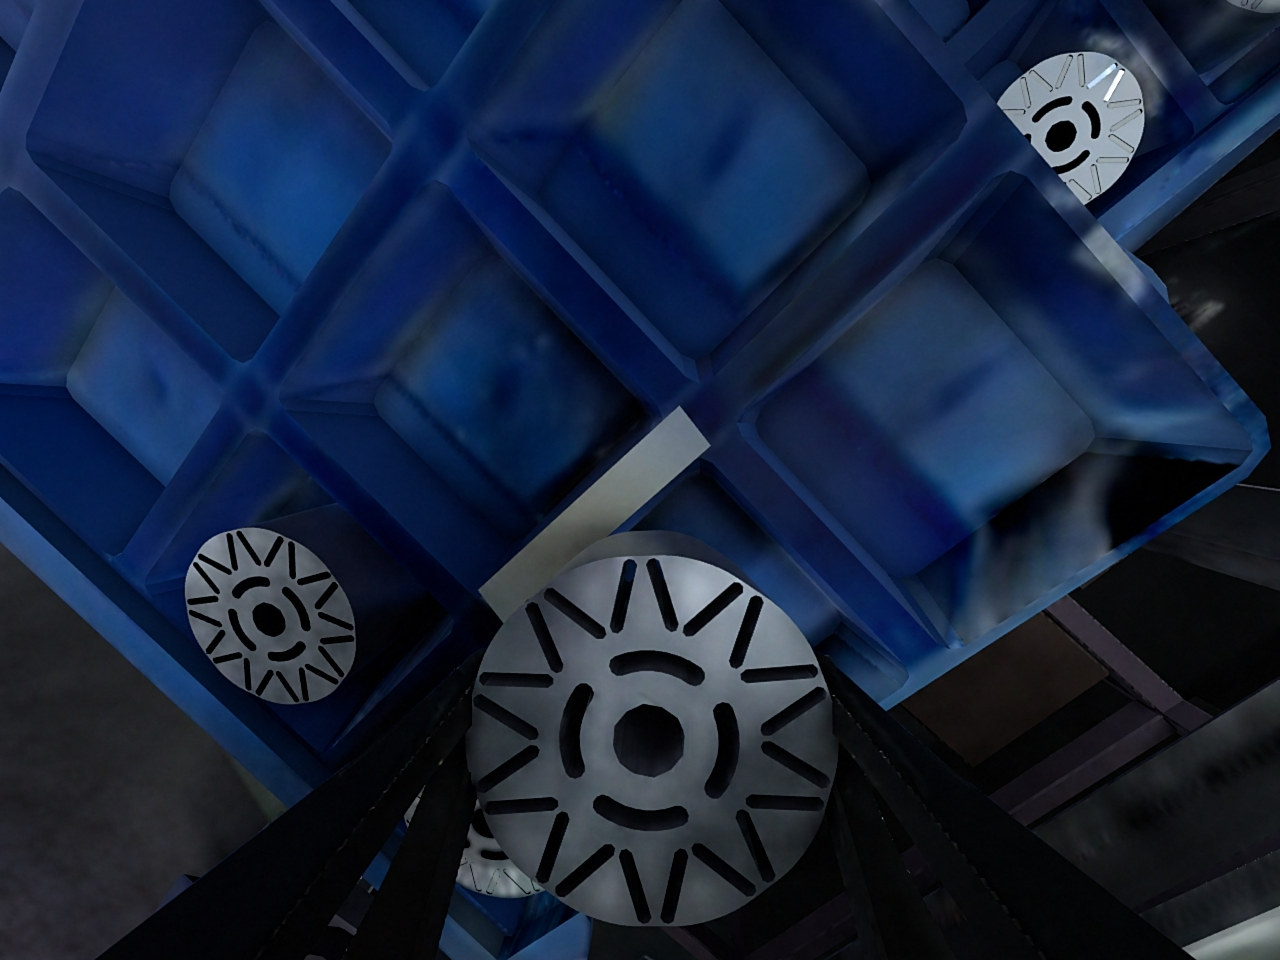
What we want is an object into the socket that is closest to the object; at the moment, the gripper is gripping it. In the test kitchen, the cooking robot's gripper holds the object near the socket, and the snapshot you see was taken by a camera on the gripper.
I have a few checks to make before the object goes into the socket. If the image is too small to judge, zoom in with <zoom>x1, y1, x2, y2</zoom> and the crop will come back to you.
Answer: <zoom>300, 220, 1040, 960</zoom>
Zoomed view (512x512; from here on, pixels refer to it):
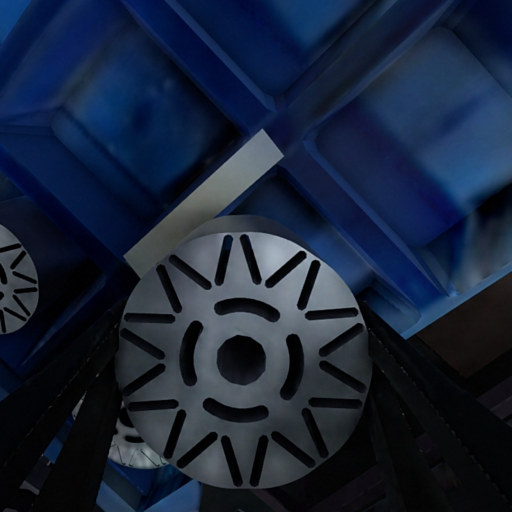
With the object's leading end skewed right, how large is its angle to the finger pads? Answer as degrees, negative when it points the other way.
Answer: 1
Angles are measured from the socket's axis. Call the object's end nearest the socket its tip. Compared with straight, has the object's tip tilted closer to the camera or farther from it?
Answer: Farther from the camera.
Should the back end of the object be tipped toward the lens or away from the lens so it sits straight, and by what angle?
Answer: Away from the lens, 11°
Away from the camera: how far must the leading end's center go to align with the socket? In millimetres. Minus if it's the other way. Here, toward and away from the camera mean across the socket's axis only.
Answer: 13.6
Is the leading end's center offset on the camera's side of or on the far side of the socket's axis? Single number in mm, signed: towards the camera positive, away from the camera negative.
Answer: 13.6
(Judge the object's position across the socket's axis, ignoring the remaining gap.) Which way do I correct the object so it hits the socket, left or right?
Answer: right
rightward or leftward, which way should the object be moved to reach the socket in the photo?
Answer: rightward
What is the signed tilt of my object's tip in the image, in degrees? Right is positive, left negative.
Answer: -5°
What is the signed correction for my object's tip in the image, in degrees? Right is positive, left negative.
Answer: 5°
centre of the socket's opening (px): (276, 298)
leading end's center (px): (242, 299)
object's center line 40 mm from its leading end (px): (241, 358)
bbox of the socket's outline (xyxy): [142, 158, 427, 415]
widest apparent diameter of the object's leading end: 171 px
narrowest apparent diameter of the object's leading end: 167 px
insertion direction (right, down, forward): [0.12, -0.18, 0.98]
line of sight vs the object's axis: 24°
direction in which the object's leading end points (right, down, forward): [0.03, 0.00, 1.00]
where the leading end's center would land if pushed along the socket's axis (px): (246, 272)
